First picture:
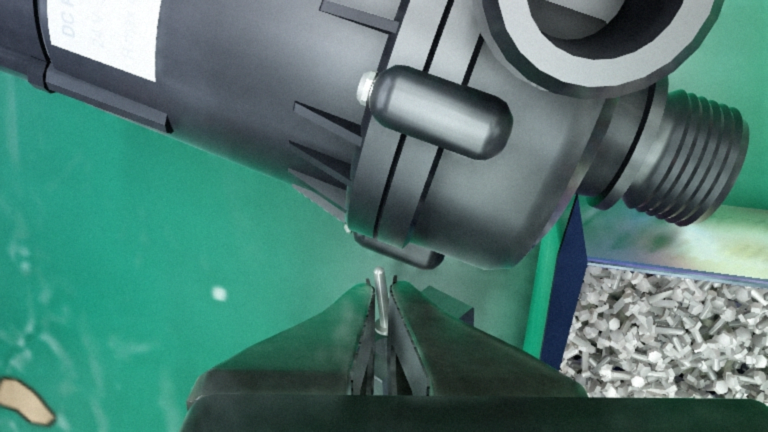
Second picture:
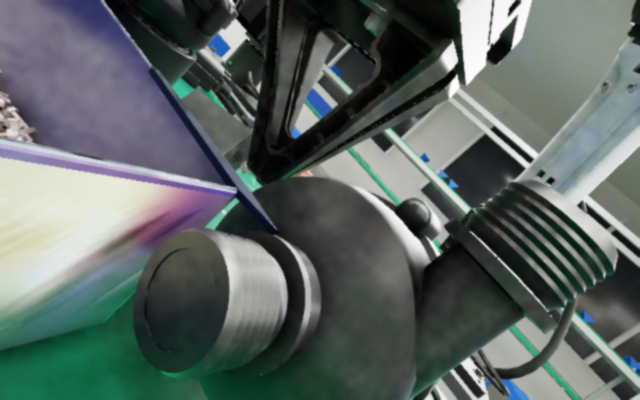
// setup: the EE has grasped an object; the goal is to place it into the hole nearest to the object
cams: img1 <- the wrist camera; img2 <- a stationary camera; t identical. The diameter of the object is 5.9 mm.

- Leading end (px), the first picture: (387, 330)
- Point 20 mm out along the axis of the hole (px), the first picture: (383, 282)
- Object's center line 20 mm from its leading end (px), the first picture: (378, 266)
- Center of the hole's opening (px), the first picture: (387, 346)
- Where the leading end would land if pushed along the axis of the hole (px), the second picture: (236, 159)
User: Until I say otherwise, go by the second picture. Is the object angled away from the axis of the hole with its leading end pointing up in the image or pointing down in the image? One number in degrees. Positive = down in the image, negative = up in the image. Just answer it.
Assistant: +3
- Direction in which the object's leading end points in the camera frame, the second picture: [-0.80, -0.57, 0.19]
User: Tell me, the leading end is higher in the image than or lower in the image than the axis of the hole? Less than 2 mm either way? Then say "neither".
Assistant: neither
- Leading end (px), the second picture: (242, 164)
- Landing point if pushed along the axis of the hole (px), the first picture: (388, 342)
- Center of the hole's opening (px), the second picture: (238, 155)
